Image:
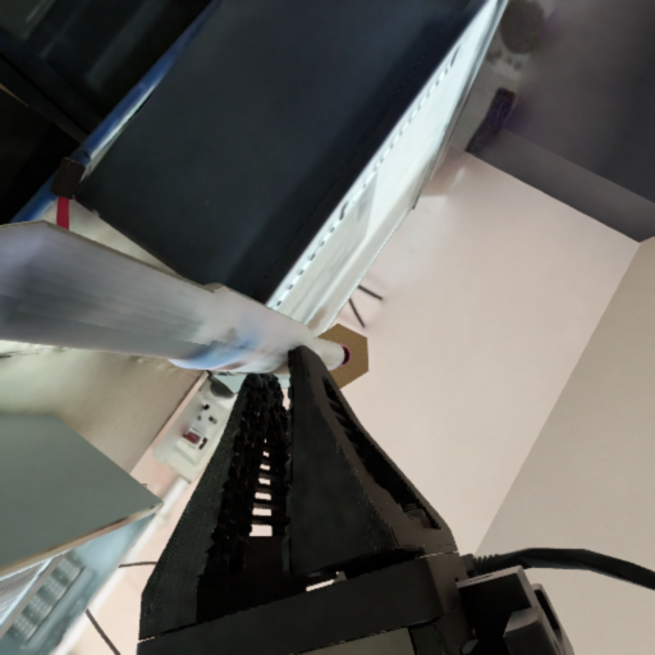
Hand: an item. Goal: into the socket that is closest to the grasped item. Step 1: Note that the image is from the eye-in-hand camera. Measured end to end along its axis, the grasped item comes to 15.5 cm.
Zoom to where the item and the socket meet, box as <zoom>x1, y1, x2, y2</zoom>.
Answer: <zoom>260, 290, 390, 420</zoom>
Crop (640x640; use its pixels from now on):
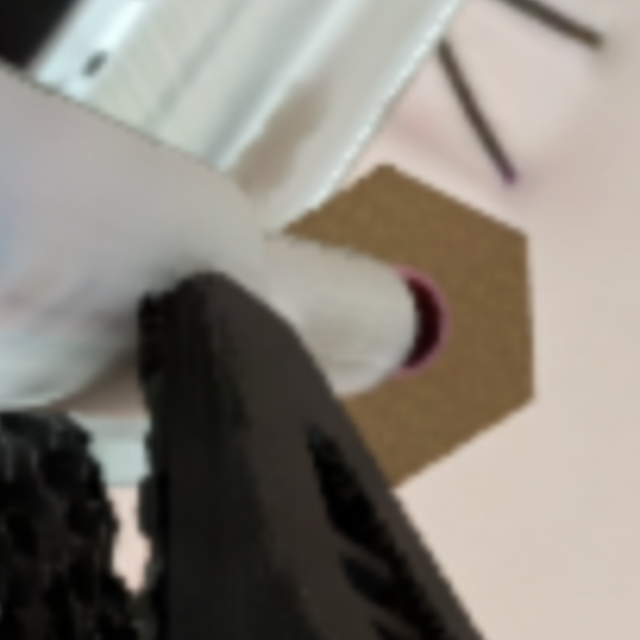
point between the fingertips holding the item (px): (115,346)
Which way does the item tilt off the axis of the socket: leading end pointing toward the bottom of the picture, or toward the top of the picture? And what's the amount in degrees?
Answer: down, 5°
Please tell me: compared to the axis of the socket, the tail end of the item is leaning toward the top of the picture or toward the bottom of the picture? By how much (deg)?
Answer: up, 5°
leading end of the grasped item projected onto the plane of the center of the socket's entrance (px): (428,329)
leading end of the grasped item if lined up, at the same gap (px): (284,313)
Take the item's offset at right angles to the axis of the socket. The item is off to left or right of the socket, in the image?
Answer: Right
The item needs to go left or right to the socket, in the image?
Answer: Left
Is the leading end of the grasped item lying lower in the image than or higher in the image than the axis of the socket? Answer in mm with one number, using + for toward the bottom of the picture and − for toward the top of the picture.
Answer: +1
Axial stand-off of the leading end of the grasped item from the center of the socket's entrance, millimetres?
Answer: Unclear when looking along the axis: about 116 to 150 mm. A look from the side would help.
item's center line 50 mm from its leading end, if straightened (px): (279,320)
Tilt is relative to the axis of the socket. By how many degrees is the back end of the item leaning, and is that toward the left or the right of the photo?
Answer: 14°, toward the left.
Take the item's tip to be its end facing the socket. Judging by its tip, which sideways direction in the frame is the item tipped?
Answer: Right
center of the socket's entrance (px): (391,323)
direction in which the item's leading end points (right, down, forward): [0.36, 0.17, 0.92]
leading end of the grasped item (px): (346,324)
